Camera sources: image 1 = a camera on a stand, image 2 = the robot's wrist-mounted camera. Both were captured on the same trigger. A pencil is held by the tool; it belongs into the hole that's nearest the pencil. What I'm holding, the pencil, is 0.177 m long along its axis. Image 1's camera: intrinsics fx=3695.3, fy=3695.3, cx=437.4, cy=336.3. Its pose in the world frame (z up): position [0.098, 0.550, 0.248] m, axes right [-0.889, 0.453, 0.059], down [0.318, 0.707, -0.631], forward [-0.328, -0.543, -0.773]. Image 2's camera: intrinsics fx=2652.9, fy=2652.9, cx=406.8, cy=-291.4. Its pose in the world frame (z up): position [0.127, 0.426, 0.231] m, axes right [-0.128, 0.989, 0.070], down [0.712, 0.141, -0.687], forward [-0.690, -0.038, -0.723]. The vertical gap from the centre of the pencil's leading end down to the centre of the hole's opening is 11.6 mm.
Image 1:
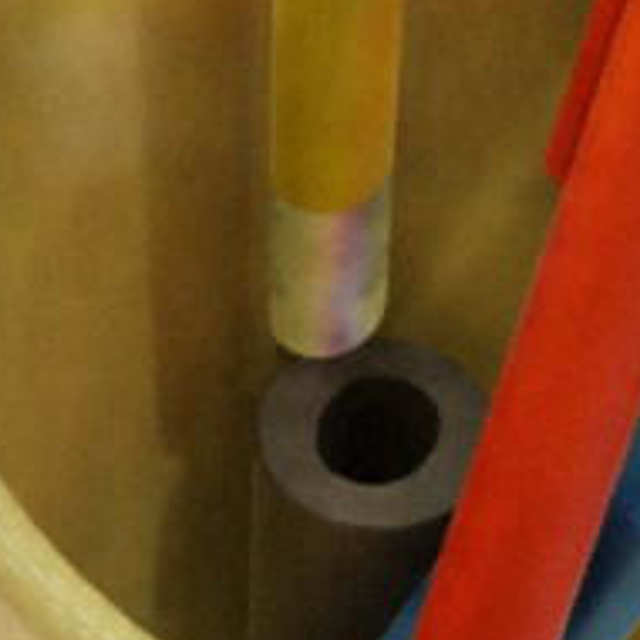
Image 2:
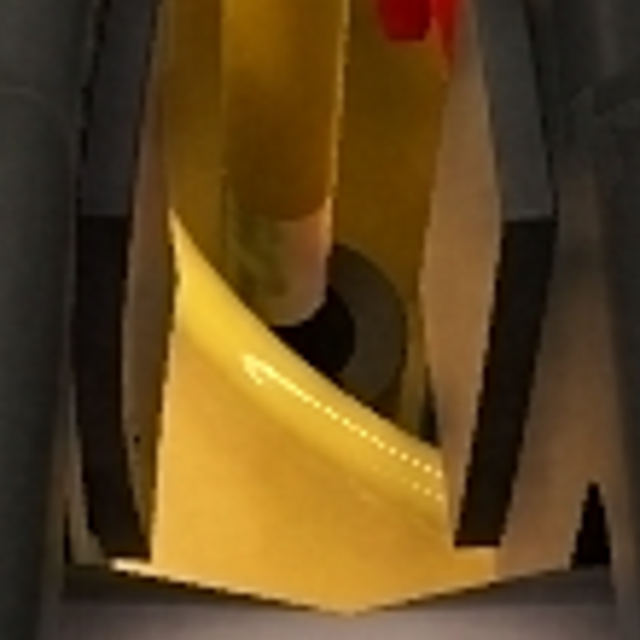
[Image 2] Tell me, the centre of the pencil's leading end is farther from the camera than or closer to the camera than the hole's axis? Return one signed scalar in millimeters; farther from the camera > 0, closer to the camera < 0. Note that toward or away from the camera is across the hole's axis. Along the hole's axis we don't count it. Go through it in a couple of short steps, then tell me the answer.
Image 2: lower end at [272, 281], hole at [301, 327]
Image 1: lower end at [325, 316], hole at [378, 430]
Let g be the gap along the axis, d the offset away from image 2's camera, and s the offset to the right in image 2
s ≈ -2.4 mm
In image 2 it looks 3.1 mm out along the axis: 0.51 g + 0.86 d + 0.01 s = 3.1
In image 1 it looks -4.0 mm across the axis (right is positive): 0.81 d + 0.58 s = -4.0
Solving: g = 11.6 mm, d = -3.2 mm
So: -3.2
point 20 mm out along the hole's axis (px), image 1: [392, 237]
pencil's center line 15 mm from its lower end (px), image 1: [331, 161]
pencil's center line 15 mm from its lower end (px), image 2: [277, 166]
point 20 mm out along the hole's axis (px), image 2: [312, 181]
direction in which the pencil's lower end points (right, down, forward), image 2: [-0.06, 0.68, 0.73]
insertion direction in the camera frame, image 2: [-0.07, 0.69, 0.72]
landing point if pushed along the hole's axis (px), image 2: [267, 362]
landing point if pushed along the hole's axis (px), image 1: [319, 425]
